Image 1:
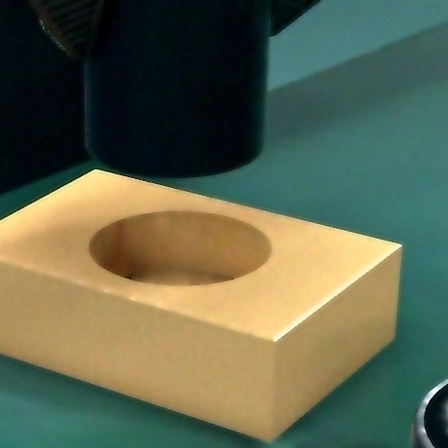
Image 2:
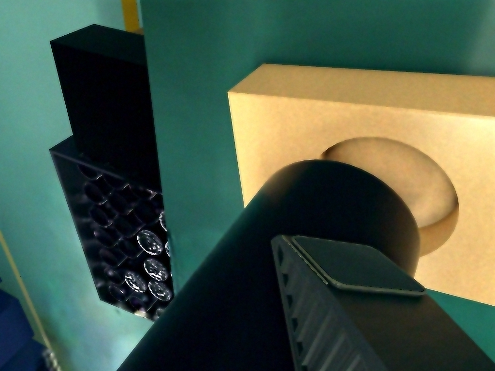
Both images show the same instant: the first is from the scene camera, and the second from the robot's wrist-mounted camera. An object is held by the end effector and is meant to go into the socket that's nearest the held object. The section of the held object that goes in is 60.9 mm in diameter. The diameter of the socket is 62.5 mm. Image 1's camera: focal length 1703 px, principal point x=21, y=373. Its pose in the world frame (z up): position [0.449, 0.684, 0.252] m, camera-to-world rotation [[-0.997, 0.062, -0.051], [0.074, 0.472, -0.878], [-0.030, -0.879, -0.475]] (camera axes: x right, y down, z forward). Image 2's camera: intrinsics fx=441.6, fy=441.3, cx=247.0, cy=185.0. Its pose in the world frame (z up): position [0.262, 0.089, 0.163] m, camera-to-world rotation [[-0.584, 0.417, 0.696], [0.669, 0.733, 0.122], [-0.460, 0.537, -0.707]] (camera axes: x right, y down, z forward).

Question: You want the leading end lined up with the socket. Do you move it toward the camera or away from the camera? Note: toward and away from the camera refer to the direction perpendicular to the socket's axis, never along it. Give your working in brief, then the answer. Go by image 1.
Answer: Image 1: leading end at x=175, y=144, socket at x=179, y=246
Image 2: leading end at x=333, y=230, socket at x=377, y=203
Let g be the gap along the axis, d the offset away from image 1's camera, and s the offset to the right in image 1
s ≈ -2.2 mm
In image 1 it looks 34.6 mm out along the axis: 0.91 g + 0.41 d = 34.6
In image 2 it looks 15.4 mm out along the axis: 0.62 g - 0.53 d - 0.59 s = 15.4
Solving: g = 32.7 mm, d = 11.7 mm
Answer: toward
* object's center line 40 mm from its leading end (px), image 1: x=176, y=30
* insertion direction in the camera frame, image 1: [0.03, 0.88, 0.48]
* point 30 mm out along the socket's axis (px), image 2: x=356, y=248
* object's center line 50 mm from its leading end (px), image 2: x=278, y=337
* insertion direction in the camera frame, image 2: [0.46, -0.54, 0.71]
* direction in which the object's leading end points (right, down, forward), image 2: [0.45, -0.54, 0.71]
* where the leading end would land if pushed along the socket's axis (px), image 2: x=358, y=182
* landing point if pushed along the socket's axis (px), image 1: x=173, y=232
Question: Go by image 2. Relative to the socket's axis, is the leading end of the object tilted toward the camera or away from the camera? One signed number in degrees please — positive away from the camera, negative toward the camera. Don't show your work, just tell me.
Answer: 0
